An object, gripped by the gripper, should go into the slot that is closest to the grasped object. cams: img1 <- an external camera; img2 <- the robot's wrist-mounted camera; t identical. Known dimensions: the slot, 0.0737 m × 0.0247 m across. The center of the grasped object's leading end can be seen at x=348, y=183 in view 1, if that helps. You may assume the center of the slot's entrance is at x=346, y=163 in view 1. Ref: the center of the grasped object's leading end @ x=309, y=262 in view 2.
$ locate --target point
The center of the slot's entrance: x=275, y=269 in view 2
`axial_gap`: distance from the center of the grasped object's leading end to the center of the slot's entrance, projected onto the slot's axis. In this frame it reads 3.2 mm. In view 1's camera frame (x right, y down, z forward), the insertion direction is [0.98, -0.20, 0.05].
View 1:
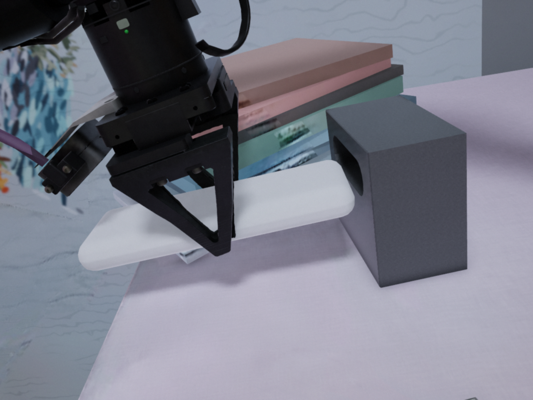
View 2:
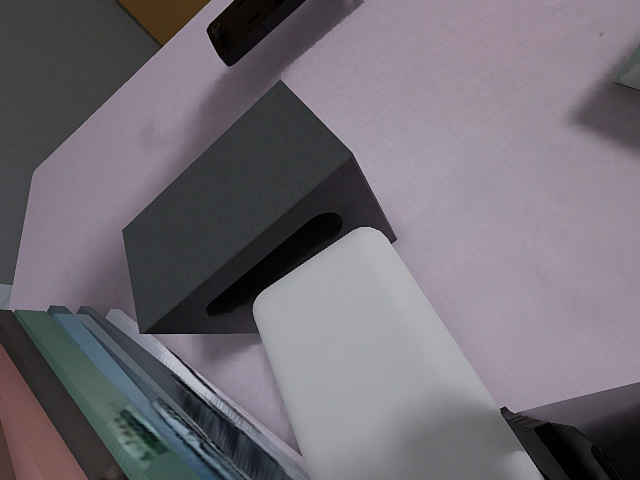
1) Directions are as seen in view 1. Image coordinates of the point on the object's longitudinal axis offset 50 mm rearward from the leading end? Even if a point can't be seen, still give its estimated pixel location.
x=275, y=199
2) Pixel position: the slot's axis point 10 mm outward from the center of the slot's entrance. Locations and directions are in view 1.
x=332, y=166
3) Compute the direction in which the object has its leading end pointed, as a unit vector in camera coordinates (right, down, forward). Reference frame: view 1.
[0.97, -0.22, -0.08]
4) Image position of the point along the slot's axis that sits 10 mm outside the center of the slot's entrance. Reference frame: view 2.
x=284, y=287
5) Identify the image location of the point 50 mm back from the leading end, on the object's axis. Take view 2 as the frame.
x=363, y=373
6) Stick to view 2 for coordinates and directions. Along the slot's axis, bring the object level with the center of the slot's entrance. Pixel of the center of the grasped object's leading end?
x=305, y=256
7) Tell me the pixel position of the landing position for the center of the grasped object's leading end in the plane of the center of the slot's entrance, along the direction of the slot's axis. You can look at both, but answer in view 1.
x=353, y=182
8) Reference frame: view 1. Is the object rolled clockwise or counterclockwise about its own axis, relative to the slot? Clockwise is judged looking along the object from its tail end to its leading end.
Counterclockwise
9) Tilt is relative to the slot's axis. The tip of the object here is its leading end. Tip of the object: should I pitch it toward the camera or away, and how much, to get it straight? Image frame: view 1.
Away, 7.6°
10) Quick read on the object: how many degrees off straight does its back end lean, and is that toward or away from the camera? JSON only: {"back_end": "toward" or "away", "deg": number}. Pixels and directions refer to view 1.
{"back_end": "away", "deg": 7.6}
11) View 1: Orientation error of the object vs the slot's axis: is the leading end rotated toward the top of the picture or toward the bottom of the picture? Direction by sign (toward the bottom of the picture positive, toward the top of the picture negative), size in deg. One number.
-1.3
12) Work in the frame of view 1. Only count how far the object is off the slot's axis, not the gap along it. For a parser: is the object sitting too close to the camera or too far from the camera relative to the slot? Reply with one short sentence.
It is too close to the camera.
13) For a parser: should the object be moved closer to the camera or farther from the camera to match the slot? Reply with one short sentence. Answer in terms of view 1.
It should be moved farther from the camera.
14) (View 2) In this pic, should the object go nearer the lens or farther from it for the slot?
Nearer
